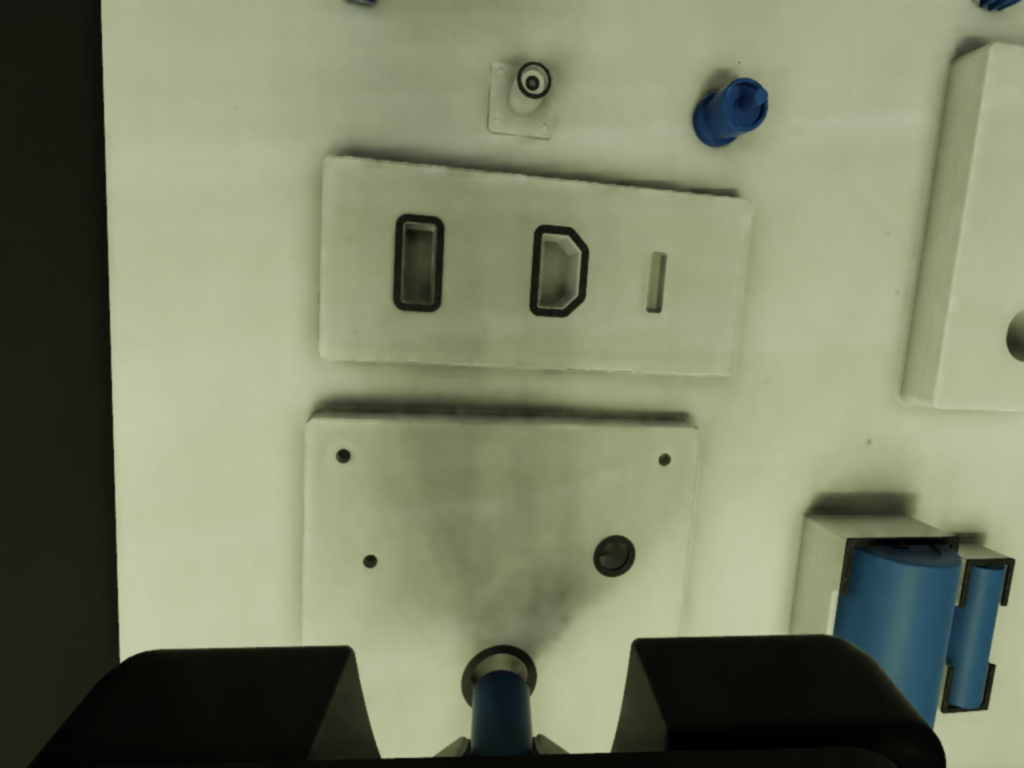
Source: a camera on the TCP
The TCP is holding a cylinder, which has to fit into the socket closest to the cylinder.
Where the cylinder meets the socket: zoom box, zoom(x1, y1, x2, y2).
zoom(420, 600, 580, 760)
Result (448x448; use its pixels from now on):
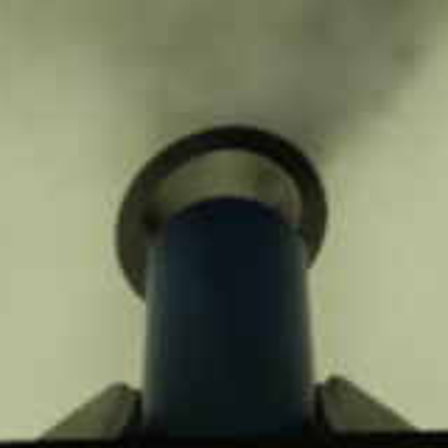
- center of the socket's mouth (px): [222, 226]
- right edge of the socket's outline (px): [302, 200]
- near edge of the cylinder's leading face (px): [210, 193]
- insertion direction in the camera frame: [-0.18, -0.14, 0.97]
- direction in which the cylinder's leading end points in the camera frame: [-0.02, -0.20, 0.98]
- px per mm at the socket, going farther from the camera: 8.6
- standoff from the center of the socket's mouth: 5.0 mm
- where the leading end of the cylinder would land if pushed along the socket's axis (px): [220, 230]
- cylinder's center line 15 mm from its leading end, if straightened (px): [254, 369]
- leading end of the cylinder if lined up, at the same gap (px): [230, 257]
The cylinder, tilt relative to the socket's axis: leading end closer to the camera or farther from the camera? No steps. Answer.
closer
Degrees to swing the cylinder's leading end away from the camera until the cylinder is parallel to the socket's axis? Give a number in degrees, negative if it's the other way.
2
